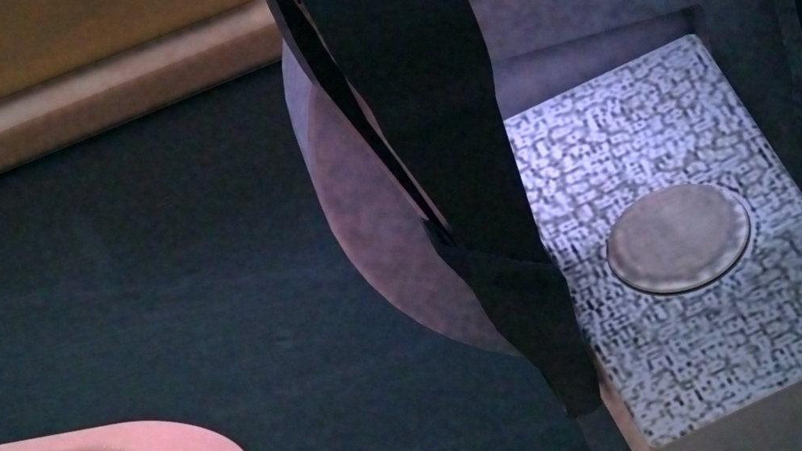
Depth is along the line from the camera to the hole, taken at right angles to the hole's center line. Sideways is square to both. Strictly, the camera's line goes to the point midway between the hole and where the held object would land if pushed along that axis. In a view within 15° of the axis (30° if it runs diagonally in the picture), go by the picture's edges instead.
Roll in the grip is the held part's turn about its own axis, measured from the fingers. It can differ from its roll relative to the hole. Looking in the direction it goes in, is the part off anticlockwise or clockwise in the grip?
anticlockwise
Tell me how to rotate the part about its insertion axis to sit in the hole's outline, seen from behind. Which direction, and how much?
Clockwise, 8 degrees
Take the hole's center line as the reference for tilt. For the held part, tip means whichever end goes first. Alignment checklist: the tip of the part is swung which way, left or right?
left
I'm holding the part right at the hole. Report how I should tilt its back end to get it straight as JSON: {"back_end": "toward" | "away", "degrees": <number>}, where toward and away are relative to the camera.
{"back_end": "toward", "degrees": 16}
